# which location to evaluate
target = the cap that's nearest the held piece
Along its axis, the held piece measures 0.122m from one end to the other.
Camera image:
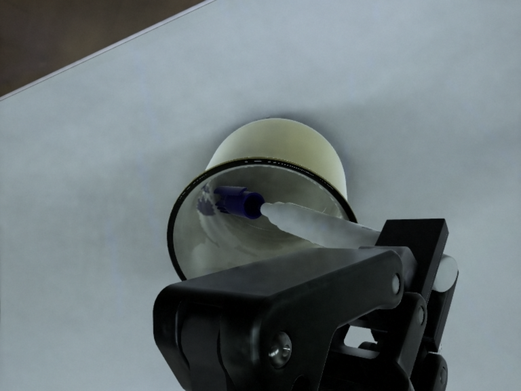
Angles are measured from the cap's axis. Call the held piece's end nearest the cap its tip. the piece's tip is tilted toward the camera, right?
yes
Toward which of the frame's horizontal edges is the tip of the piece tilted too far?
Toward the top edge
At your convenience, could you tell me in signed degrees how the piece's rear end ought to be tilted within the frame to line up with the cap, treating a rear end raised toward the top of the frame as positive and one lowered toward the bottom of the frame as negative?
+6°
